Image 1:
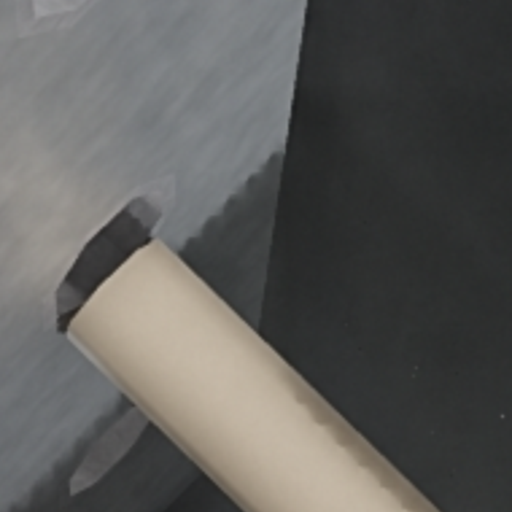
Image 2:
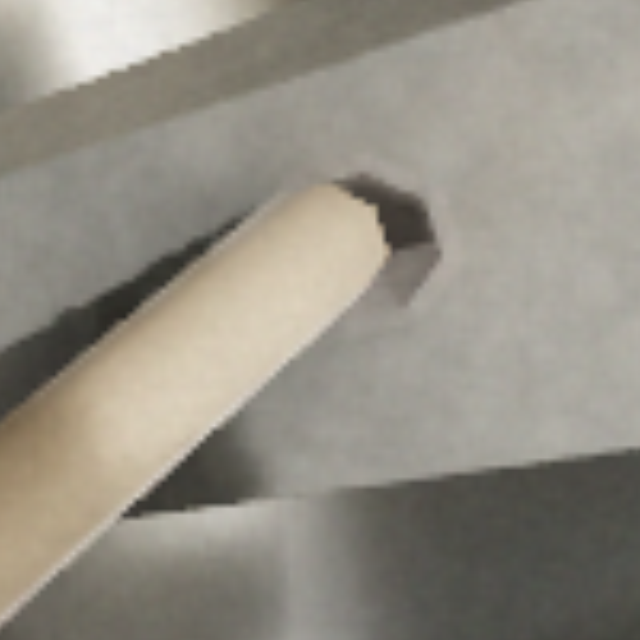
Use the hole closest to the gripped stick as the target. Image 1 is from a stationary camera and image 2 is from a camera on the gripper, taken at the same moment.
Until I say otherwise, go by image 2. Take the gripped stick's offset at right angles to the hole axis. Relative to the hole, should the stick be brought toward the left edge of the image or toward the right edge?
It should be brought toward the right edge.
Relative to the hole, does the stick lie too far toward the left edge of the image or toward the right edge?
It lies too far toward the left edge.
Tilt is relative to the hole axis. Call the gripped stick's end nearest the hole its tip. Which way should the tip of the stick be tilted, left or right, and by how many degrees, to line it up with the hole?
Left, 7 degrees
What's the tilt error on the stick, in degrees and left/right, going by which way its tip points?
7° right
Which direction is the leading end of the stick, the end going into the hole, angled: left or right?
right
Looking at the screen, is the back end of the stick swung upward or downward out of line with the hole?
downward
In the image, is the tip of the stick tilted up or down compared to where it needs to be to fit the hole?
up
